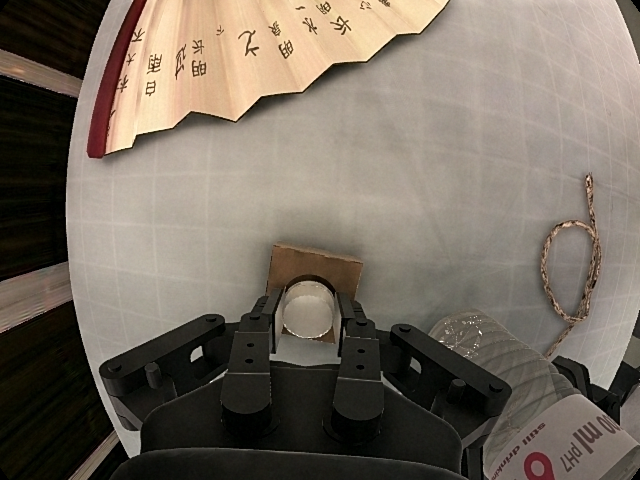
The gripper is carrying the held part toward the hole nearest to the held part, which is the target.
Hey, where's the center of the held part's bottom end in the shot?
(309, 305)
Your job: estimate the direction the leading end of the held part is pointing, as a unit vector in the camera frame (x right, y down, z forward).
[-0.01, -0.15, 0.99]
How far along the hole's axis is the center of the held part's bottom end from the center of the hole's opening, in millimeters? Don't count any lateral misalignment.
2.5 mm
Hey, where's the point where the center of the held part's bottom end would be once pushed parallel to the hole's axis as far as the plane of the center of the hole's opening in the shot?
(309, 303)
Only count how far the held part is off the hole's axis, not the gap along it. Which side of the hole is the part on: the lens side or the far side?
the far side
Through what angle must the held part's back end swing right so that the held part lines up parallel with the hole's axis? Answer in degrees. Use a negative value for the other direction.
-2
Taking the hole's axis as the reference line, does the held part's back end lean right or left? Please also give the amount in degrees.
Right, 2°
